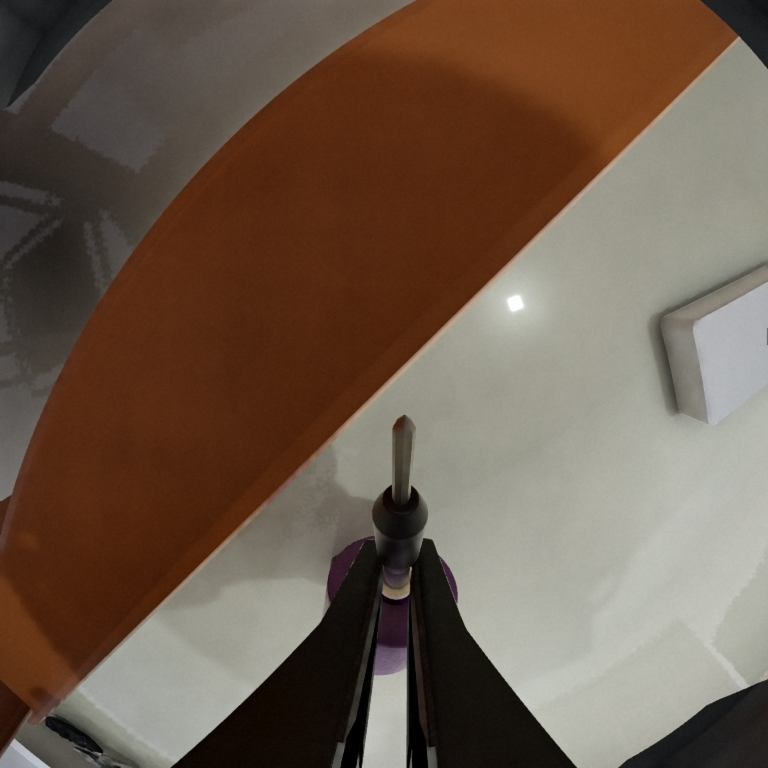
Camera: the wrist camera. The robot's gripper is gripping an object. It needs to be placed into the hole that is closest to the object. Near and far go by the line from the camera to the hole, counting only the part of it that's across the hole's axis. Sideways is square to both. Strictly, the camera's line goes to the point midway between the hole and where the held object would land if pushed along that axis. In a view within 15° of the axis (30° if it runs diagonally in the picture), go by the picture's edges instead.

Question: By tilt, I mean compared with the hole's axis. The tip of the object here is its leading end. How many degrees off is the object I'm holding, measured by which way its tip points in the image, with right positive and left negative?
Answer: 3°

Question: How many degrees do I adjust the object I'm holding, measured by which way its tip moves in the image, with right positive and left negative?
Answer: -3°

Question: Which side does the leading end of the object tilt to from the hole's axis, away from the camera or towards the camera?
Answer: away

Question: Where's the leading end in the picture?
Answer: [396, 582]

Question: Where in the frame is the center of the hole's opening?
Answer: [394, 586]

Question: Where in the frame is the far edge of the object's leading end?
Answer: [403, 567]

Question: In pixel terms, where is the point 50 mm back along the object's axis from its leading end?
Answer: [397, 554]

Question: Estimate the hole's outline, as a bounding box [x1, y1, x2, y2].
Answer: [373, 568, 415, 605]

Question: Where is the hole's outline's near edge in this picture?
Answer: [386, 603]

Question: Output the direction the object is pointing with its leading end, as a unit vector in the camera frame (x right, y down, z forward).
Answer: [0.02, 0.61, 0.79]

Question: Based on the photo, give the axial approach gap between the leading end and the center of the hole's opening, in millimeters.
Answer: 3.0 mm

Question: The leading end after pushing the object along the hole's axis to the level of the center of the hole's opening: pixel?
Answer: [394, 586]

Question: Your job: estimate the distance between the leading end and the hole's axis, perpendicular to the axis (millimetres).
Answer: 0.2 mm
